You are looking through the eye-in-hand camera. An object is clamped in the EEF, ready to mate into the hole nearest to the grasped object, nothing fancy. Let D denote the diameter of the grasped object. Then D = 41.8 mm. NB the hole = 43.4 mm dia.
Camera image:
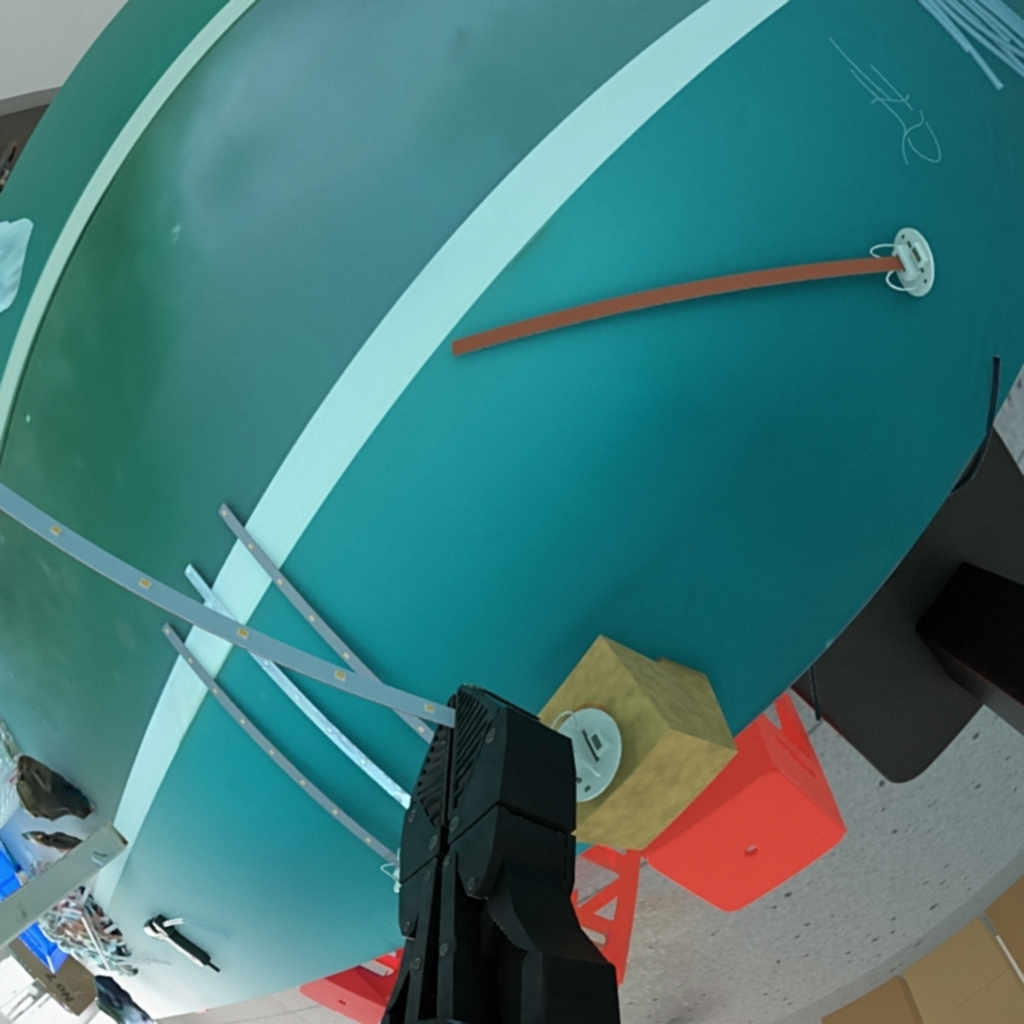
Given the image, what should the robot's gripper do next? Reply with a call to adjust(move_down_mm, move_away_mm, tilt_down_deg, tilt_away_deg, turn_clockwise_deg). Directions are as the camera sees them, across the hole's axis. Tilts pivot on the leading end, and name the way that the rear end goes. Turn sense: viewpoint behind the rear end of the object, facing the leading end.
adjust(-4.1, 19.4, -2, 5, 0)
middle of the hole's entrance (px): (580, 744)
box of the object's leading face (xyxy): [551, 709, 622, 801]
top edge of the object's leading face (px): (598, 709)
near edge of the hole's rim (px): (609, 752)
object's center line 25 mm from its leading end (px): (542, 744)
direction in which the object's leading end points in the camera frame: [0.77, 0.46, 0.43]
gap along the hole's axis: 0.0114 m
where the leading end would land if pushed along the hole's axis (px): (603, 760)
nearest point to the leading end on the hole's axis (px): (562, 738)
